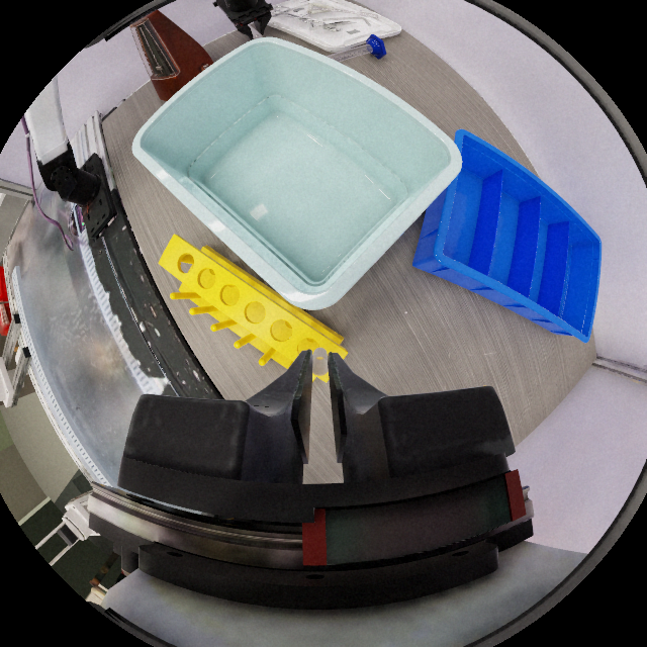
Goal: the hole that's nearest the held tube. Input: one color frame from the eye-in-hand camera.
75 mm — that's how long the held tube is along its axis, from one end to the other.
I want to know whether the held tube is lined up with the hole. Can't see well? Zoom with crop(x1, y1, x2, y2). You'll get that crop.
crop(270, 300, 380, 410)
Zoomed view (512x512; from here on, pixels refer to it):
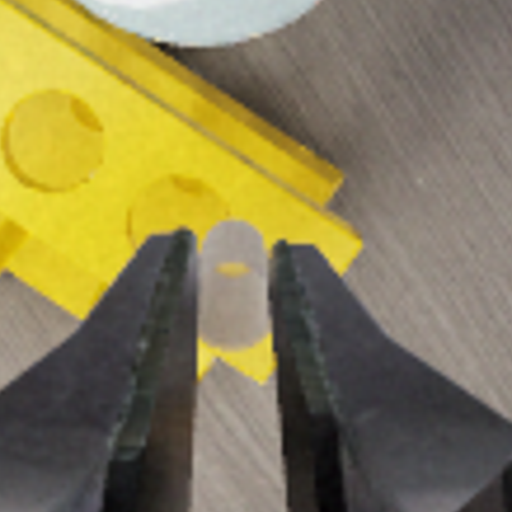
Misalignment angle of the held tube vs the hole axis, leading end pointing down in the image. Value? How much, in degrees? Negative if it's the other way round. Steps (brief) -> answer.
Leading end at (233, 246)
50 mm back along its center line: (232, 279)
If it were straight, that would be at (229, 323)
The difference has a component of 43.2 px up in the image
At about 6.54 px/mm, that's 43.2 / 6.54 = 6.6 mm
Its back end leans asin(6.6 / 50) = 8° that way, so its leading end points down in the image
=> 8
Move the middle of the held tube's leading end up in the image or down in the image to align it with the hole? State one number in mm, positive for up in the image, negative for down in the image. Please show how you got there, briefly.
Leading end at (233, 246), hole at (178, 226)
Gap along the axis ≈ 25.0 mm
Pushed straight in, it lands at (235, 219)
Its miss has a component of 7.2 px up in the image
Scale that way ≈ 4.66 px/mm
Offset = 7.2 / 4.66 = 1.5 mm
=> -1.5
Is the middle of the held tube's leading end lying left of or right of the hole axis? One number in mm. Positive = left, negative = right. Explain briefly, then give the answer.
Leading end at (233, 246), hole at (178, 226)
Gap along the axis ≈ 25.0 mm
Pushed straight in, it lands at (235, 219)
Its miss has a component of 57.2 px right
Scale that way ≈ 4.76 px/mm
Offset = 57.2 / 4.76 = 12.0 mm
=> -12.0
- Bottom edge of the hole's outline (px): (178, 276)
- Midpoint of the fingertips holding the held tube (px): (228, 224)
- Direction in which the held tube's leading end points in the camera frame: [-0.01, 0.02, 1.00]
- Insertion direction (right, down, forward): [0.00, -0.11, 0.99]
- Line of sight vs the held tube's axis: 6 degrees
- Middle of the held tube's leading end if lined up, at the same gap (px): (170, 254)
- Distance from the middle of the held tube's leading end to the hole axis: 12.1 mm
